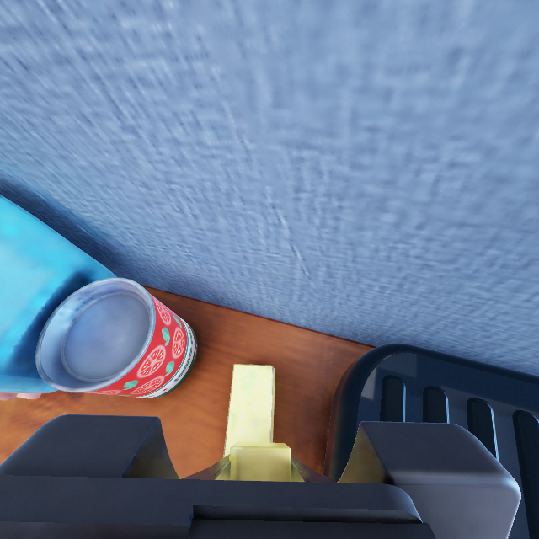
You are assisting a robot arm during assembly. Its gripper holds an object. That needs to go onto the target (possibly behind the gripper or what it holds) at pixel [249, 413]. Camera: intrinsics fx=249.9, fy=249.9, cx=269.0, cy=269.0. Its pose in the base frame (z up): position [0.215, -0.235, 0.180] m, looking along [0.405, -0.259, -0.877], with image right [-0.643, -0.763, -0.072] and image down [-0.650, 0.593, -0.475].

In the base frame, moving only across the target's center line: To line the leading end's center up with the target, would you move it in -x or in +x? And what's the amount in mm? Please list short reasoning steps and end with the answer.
Move right ≈ -9.4 mm, along [-0.64, -0.76, 0.00]
Move down in the image ≈ -29.5 mm, along [-0.76, 0.64, 0.00]
x: -9.4 × -0.64 + -29.5 × -0.76 = 28.4 mm
Final answer: +x, 28.4 mm
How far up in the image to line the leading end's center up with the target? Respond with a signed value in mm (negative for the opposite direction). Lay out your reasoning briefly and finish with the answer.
Leading end at (260, 476), target at (249, 413)
Gap along the axis ≈ 17.0 mm
Pushed straight on, it lands at (263, 469)
Its miss has a component of 56.3 px down in the image
Scale that way ≈ 1.91 px/mm
Offset = 56.3 / 1.91 = 29.5 mm
Final answer: 29.5
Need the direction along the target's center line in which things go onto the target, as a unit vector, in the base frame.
[0.00, 0.00, -1.00]
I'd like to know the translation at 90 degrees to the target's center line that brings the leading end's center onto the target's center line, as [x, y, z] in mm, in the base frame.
[28.6, -11.8, 0.0]
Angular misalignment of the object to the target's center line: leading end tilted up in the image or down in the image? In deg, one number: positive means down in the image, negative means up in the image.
3
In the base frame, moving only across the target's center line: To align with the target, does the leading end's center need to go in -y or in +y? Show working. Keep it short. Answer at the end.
Move right ≈ -9.4 mm, along [-0.64, -0.76, 0.00]
Move down in the image ≈ -29.5 mm, along [-0.76, 0.64, 0.00]
y: -9.4 × -0.76 + -29.5 × 0.64 = -11.7 mm
Final answer: -y
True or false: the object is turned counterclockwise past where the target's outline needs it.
True
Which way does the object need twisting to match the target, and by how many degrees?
Clockwise, 3°
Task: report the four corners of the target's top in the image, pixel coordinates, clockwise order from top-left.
(233, 363), (273, 365), (269, 473), (221, 469)
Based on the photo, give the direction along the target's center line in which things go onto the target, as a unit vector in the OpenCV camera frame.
[0.07, 0.48, 0.88]
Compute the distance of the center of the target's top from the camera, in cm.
19.1 cm
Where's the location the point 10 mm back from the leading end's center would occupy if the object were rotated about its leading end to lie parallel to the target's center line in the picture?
(258, 481)
